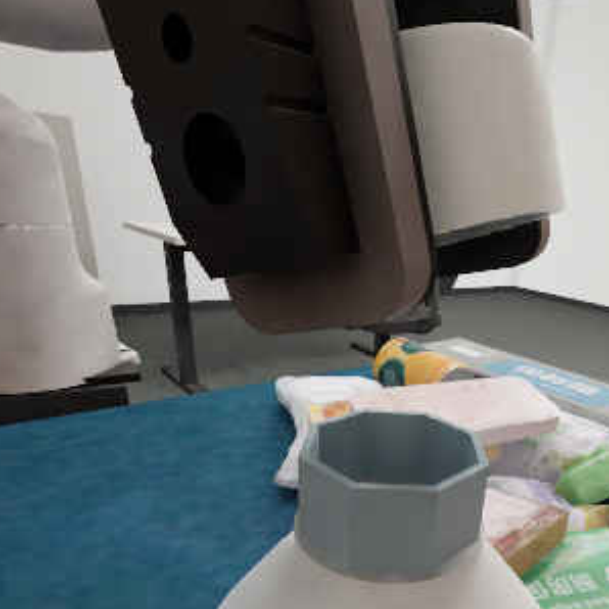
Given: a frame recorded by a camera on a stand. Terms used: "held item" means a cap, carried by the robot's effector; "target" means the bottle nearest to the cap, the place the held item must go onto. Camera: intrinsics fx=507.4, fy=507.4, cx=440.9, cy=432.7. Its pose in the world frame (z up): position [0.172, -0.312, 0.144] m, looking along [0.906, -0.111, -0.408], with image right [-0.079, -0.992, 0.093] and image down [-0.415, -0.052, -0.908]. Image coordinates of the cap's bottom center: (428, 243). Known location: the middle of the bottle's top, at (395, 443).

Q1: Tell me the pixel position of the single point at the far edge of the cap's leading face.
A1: (430, 248)
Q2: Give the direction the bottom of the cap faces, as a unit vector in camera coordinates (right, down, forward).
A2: [0.22, 0.93, 0.30]
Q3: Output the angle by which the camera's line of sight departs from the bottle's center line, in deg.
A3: 64
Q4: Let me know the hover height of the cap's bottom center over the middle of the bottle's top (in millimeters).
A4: 30.2
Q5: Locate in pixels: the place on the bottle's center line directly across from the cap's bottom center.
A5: (408, 241)
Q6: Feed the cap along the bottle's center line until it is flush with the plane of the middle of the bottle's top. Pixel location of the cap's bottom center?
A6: (412, 447)
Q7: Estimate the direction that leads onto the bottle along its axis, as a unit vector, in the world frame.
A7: [0.00, 0.00, -1.00]
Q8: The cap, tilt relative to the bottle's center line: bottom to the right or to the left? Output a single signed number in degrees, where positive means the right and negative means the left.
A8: 18
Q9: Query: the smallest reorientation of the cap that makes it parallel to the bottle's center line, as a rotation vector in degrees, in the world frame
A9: [18, -7, 0]
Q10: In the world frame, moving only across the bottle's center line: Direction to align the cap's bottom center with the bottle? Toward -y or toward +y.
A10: +y
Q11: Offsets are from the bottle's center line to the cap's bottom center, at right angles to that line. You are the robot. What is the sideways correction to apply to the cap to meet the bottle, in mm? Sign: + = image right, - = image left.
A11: -2.7 mm
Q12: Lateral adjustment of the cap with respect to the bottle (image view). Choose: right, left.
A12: Left
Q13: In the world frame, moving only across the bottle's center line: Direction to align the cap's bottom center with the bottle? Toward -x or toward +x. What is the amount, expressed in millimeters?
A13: 1.1 mm +x
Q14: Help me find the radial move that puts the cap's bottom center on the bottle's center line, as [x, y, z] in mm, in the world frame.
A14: [1.1, 2.7, 0.0]
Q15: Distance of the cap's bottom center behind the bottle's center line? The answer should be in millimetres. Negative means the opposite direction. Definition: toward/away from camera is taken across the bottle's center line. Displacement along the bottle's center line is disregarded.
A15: -1.0
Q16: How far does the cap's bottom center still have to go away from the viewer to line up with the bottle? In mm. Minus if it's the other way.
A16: 1.0
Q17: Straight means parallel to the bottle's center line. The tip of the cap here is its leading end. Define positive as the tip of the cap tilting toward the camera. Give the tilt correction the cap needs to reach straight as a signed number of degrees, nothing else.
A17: -7
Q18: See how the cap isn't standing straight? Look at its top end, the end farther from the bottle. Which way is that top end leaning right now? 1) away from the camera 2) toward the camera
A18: 1
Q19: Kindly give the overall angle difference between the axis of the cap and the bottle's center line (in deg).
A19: 19
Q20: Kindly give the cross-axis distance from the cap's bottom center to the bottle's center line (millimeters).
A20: 2.9
